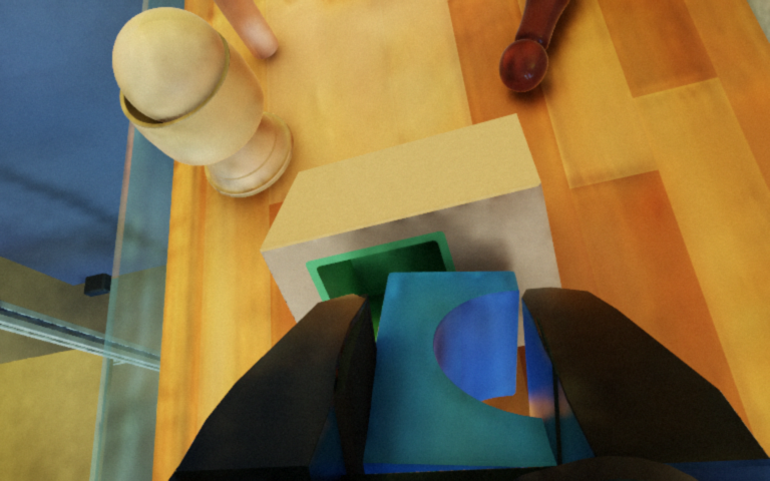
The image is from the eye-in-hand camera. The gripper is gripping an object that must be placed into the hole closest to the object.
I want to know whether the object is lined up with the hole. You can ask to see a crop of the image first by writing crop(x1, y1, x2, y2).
crop(160, 81, 560, 481)
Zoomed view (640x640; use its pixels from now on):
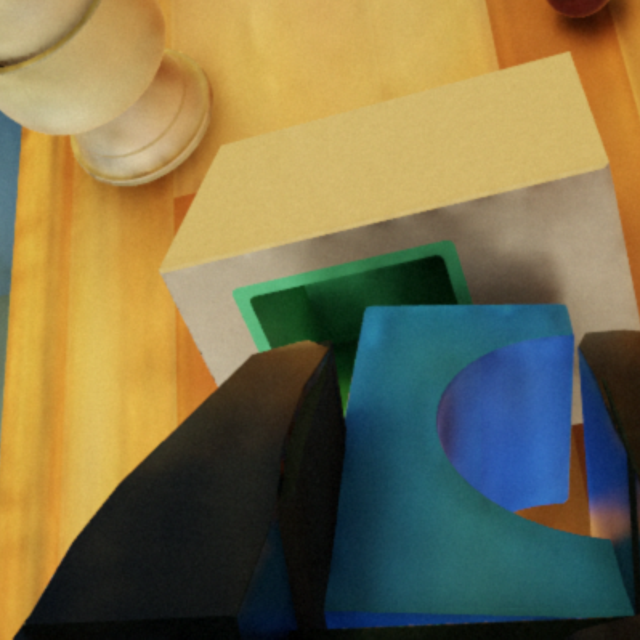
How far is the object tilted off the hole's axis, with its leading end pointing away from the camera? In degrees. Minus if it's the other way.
+8.2
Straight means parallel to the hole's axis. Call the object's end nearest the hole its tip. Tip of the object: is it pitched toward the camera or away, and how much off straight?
Away, 8.2°
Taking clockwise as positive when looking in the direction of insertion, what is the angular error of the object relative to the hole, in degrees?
13.6°
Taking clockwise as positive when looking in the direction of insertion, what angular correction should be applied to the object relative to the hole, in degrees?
-13.6°
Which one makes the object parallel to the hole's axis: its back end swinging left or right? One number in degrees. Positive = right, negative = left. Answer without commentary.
+0.8
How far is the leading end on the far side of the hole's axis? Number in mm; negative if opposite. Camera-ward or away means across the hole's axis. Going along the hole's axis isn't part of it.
+2.3
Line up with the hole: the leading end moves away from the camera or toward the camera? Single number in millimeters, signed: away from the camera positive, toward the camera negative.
-2.3
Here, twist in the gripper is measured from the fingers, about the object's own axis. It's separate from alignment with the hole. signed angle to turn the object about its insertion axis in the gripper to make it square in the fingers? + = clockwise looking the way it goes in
-4.8°
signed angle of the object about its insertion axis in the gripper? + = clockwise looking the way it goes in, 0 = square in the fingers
+4.8°
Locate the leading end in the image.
[466, 386]
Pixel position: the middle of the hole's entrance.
[372, 353]
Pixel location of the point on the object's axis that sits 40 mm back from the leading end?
[471, 574]
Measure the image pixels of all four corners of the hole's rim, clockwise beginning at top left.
[247, 297], [442, 253], [490, 405], [312, 438]
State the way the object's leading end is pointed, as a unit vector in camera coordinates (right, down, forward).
[0.09, -0.40, 0.91]
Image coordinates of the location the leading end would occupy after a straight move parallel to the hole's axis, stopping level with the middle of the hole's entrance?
[465, 369]
